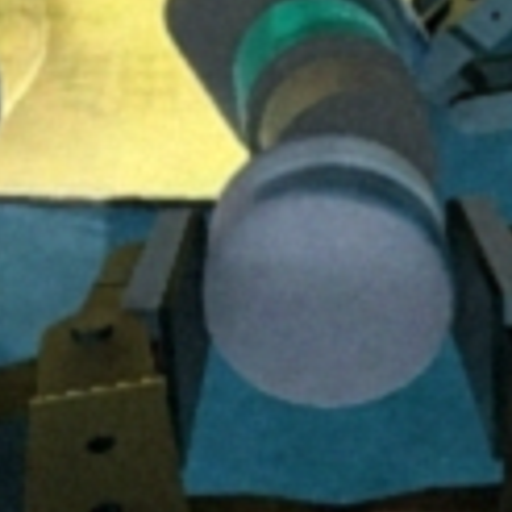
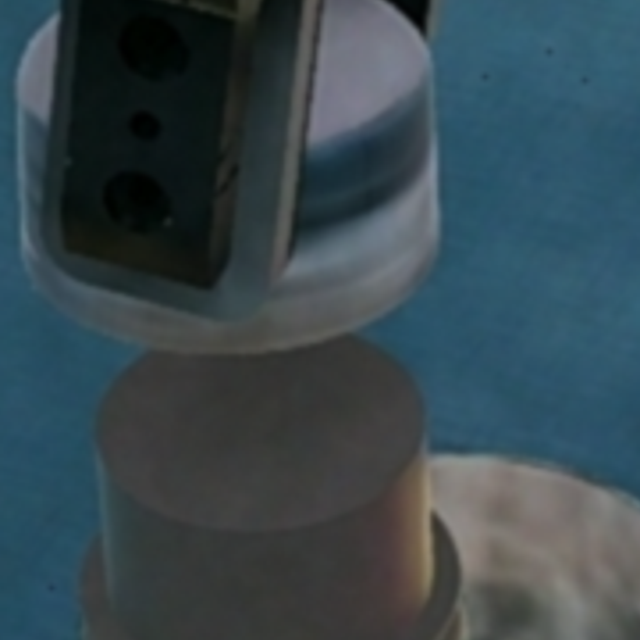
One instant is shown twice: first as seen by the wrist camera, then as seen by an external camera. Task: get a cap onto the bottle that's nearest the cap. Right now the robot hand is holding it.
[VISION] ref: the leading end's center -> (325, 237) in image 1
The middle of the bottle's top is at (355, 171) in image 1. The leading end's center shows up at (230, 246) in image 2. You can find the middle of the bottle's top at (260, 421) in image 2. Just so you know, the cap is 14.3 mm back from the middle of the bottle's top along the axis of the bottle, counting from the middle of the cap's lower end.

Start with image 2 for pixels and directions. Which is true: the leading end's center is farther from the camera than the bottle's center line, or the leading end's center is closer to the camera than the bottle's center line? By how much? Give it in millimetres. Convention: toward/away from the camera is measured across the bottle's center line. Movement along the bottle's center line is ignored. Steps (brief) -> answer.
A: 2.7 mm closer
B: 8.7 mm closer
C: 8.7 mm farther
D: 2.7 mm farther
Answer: Image 2: leading end at (230, 246), bottle at (260, 421)
Image 1: leading end at (325, 237), bottle at (355, 171)
Let g be the gap along the axis, d the offset away from image 2's camera, and s the offset to the right in image 2
s ≈ -1.7 mm
In image 2 it looks 16.6 mm out along the axis: 0.78 g + 0.62 d = 16.6
In image 1 it looks -8.6 mm across the axis (right is positive): -1.0 d - 0.08 s = -8.6
Solving: g = 14.3 mm, d = 8.7 mm
Answer: C
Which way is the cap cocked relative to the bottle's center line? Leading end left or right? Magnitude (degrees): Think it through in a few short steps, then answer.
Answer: Leading end at (230, 246)
10 mm back along its center line: (227, 154)
If it were straight, that would be at (225, 160)
The difference has a component of 2.8 px right
At about 10.69 px/mm, that's 2.8 / 10.69 = 0.3 mm
Its back end leans asin(0.3 / 10) = 2° that way, so its leading end points left
Answer: 2° left
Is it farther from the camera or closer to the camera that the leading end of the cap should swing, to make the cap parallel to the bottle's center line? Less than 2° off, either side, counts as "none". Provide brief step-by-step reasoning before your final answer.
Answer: If it were straight, the cap would be seen about 53° from end-on
It's seen about 59° from end-on
Its back end leans 59 - 53 = 6° farther from the camera, so its leading end points closer to the camera
Answer: Farther
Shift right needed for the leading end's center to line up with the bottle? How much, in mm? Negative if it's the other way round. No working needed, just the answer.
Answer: 1.7
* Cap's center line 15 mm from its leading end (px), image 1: (328, 287)
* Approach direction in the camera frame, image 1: [-0.09, -0.31, 0.95]
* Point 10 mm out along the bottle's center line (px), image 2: (254, 338)
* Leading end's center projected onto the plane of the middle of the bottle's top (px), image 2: (238, 366)
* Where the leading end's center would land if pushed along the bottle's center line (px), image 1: (315, 198)
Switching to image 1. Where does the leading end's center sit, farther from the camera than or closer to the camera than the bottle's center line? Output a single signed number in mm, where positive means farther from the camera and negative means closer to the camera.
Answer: 2.8
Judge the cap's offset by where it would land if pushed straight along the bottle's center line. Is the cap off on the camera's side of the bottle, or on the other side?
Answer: the other side
